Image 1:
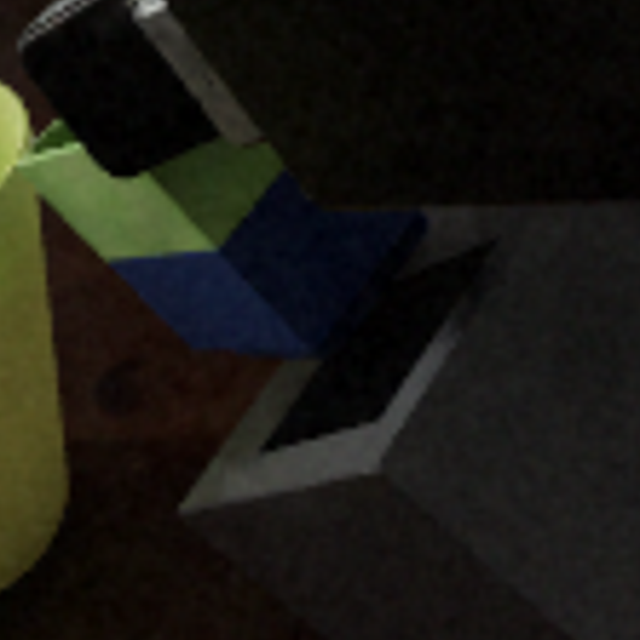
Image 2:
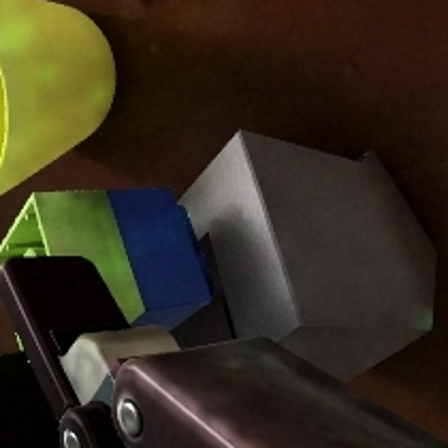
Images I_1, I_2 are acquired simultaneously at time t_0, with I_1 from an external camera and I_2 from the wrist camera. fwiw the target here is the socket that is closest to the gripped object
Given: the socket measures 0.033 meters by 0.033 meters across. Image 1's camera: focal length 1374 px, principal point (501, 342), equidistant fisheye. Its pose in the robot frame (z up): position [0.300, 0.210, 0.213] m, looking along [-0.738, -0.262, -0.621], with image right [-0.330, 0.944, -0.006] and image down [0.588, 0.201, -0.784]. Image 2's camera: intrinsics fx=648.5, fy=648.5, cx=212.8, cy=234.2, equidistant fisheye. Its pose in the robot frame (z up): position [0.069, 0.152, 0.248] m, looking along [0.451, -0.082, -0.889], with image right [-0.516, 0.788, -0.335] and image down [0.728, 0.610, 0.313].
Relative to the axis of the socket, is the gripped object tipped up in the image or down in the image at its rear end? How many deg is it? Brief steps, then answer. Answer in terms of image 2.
Leading end at (175, 266)
20 mm back along its center line: (111, 274)
If it were straight, that would be at (108, 259)
The difference has a component of 14.8 px down in the image
At about 3.93 px/mm, that's 14.8 / 3.93 = 3.8 mm
Its rear end leans asin(3.8 / 20) = 11° that way, so its leading end points up in the image
So: down, 11 deg
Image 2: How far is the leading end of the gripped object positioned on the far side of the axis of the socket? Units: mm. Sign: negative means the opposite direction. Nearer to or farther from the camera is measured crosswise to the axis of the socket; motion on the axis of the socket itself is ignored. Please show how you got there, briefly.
Image 2: leading end at (175, 266), socket at (190, 312)
Image 1: leading end at (332, 289), socket at (375, 348)
Let g be the gap along the axis, d the offset away from image 2's camera, and s the offset downward in image 2
s ≈ -12.1 mm
In image 2 it looks 4.8 mm out along the axis: 0.84 g + 0.54 d + 0.02 s = 4.8
In image 1 it looks -2.0 mm across the axis (down is positive): 1.0 d + 0.02 s = -2.0
Solving: g = 7.1 mm, d = -1.8 mm
So: -1.8
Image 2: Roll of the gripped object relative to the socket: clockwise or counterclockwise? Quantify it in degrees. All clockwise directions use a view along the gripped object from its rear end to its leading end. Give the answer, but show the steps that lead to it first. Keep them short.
Across its leading end, its midline runs from (159, 223) to (191, 312)
Matched to the socket, that would run from (157, 225) to (193, 310)
So it's rolled about 5° clockwise
So: clockwise, 5 deg
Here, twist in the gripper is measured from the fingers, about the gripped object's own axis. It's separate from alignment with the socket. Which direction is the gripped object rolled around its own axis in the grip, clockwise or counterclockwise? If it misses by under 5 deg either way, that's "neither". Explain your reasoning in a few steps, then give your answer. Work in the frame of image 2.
Across its leading end, its midline runs from (159, 223) to (191, 312)
Square in the fingers, that would run from (153, 233) to (198, 303)
So it's rolled about 19° clockwise
So: clockwise
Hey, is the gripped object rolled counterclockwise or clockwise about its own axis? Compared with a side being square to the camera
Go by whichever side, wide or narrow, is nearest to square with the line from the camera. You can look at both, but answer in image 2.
counterclockwise
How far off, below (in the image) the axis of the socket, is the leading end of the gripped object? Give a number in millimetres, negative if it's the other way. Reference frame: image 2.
-12.1
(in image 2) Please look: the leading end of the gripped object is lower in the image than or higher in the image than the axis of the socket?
higher
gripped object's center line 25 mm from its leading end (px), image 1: (220, 165)
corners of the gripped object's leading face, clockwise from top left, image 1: (329, 228), (439, 217), (336, 361), (231, 358)
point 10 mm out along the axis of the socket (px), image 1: (323, 299)
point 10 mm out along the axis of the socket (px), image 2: (159, 310)
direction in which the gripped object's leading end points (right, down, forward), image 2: [0.78, -0.07, 0.62]
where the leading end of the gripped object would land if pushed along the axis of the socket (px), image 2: (197, 269)
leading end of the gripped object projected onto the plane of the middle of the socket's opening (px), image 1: (367, 322)
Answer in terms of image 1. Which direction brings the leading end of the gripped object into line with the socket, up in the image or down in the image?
down
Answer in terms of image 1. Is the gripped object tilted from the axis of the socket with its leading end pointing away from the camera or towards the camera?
away
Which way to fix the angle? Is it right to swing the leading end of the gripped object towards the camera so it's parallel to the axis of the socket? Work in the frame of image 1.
yes
